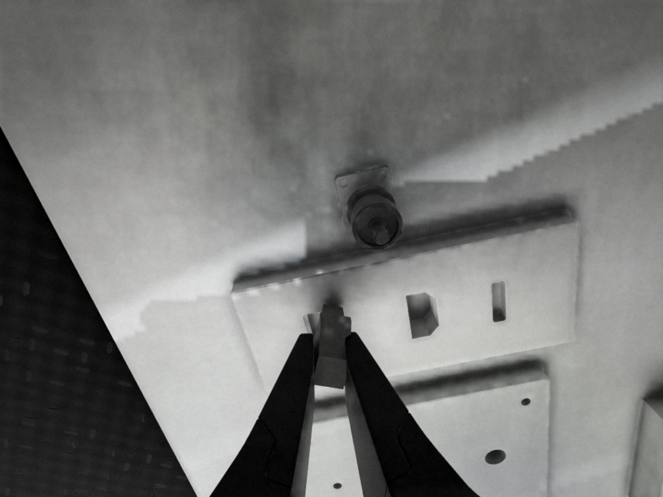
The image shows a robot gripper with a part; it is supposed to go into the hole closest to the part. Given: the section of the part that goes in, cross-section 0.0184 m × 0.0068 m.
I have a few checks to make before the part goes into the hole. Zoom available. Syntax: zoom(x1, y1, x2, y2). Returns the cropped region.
zoom(240, 240, 400, 400)
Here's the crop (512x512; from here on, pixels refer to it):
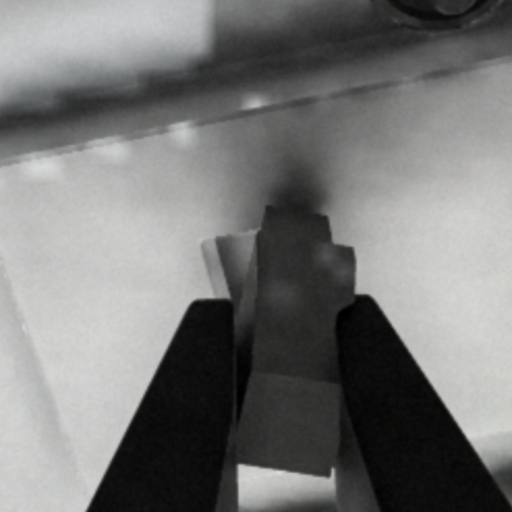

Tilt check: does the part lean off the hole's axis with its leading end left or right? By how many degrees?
left, 0.5 degrees

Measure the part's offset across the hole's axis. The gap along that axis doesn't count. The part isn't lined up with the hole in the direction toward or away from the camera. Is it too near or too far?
Too near

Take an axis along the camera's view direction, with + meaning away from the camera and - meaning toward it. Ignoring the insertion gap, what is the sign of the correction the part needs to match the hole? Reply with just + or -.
+

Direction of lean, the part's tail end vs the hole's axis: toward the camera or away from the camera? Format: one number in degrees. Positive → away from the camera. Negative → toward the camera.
-7.7

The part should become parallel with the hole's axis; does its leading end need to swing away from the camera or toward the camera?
toward

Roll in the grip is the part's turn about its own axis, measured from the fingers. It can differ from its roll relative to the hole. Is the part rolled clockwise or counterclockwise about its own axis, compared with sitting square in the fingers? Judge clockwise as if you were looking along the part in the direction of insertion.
clockwise

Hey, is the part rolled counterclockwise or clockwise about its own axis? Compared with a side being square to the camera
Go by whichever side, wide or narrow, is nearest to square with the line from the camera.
clockwise

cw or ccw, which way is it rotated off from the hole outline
cw

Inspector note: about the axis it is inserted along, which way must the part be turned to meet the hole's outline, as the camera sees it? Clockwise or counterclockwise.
counterclockwise

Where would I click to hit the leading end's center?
(279, 287)

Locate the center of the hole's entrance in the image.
(252, 306)

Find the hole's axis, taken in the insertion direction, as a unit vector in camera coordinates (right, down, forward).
[-0.05, -0.42, 0.91]

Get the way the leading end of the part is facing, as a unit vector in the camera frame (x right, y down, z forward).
[-0.05, -0.30, 0.95]

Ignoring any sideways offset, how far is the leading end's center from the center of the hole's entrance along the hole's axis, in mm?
2.9 mm

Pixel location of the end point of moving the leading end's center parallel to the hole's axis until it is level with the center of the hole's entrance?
(278, 271)

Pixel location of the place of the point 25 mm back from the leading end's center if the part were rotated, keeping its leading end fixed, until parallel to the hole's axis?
(289, 451)

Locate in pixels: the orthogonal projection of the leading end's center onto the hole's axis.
(253, 323)

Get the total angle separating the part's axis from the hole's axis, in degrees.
7.7 degrees
